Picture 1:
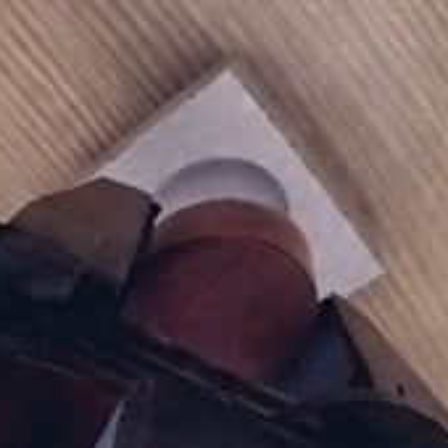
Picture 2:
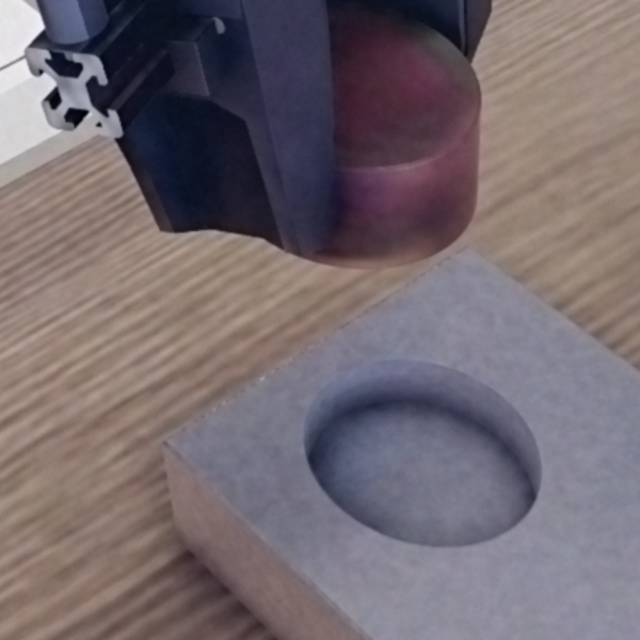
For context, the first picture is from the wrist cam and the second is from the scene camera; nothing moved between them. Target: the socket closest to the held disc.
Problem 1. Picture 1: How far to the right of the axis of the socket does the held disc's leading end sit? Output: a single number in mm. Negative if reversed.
3.0
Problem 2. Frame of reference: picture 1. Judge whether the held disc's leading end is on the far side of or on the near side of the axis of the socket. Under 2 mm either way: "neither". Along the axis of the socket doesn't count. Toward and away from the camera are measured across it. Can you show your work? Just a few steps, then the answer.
Picture 1: leading end at (215, 283), socket at (213, 225)
Picture 2: leading end at (347, 182), socket at (420, 449)
Let g be the gap along the axis, d the offset away from picture 1's camera, and s the offset to the right in picture 1
s ≈ 3.0 mm
In picture 1 it looks 11.1 mm out along the axis: 0.4 g + 0.92 d - 0.02 s = 11.1
In picture 2 it looks 38.0 mm out along the axis: 0.63 g - 0.07 d + 0.77 s = 38.0
Solving: g = 55.3 mm, d = -11.9 mm
Answer: Near side
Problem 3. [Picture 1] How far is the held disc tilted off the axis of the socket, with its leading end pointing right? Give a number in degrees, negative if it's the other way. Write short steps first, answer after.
Leading end at (215, 283)
10 mm back along its center line: (211, 308)
If it were straight, that would be at (210, 307)
The difference has a component of 1.1 px right
At about 5.39 px/mm, that's 1.1 / 5.39 = 0.2 mm
Its tail end leans asin(0.2 / 10) = 1° that way, so its leading end points left
Answer: -1
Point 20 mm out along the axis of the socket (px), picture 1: (207, 256)
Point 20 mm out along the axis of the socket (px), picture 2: (422, 368)
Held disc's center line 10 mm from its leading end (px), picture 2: (346, 127)
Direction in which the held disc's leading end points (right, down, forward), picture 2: [0.07, 0.65, 0.75]
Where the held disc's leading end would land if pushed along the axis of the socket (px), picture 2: (353, 429)
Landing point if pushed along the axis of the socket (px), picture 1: (232, 187)
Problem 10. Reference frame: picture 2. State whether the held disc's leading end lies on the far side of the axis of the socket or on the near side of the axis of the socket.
Far side
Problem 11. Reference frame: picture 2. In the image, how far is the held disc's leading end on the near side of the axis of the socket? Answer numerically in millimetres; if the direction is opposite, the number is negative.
-4.4
